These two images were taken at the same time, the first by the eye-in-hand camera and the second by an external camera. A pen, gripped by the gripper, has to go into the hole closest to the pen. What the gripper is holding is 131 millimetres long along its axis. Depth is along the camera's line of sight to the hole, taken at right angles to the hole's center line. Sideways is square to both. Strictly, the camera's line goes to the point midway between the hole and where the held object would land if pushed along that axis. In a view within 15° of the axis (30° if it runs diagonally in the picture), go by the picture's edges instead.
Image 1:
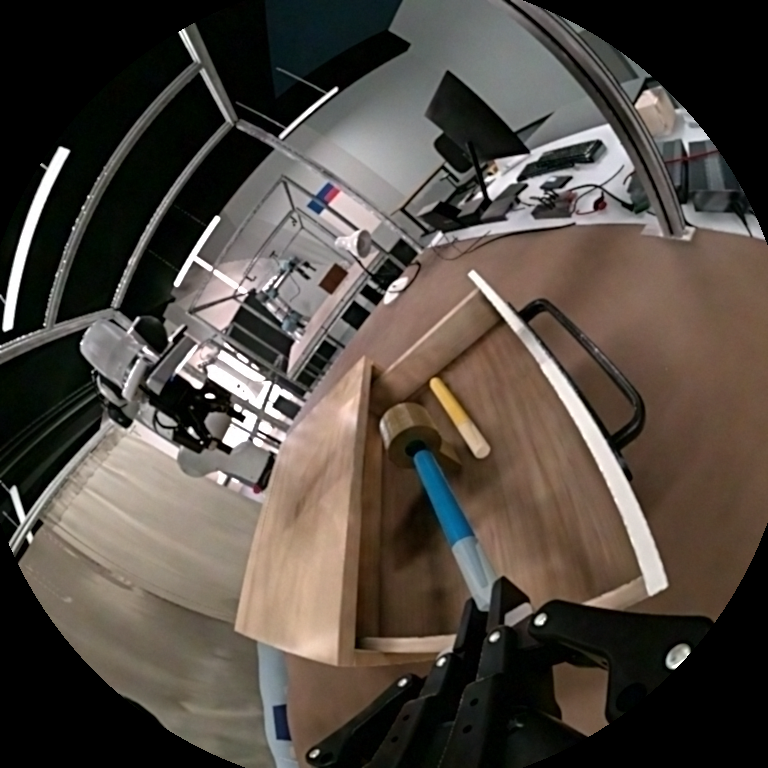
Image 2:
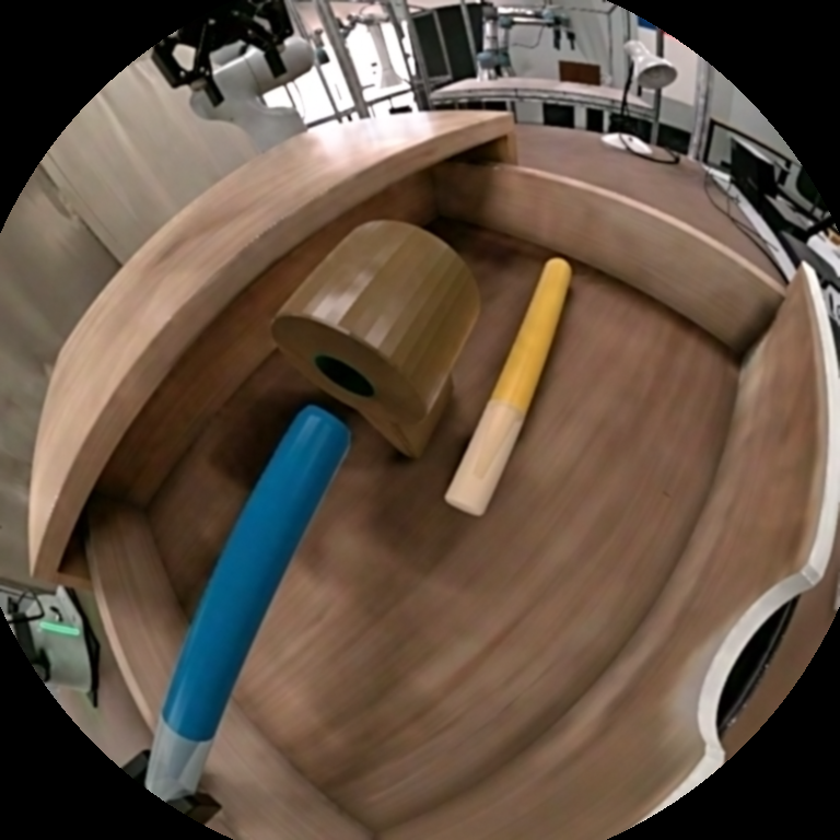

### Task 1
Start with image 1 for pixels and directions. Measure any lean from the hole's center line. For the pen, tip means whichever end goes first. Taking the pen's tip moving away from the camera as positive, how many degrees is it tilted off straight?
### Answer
7°

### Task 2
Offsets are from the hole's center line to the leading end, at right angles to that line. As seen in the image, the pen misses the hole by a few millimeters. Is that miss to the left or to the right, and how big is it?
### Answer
To the right, 2 mm

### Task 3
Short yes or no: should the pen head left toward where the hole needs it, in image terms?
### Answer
Yes

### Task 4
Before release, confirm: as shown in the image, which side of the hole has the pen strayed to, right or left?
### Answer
Right
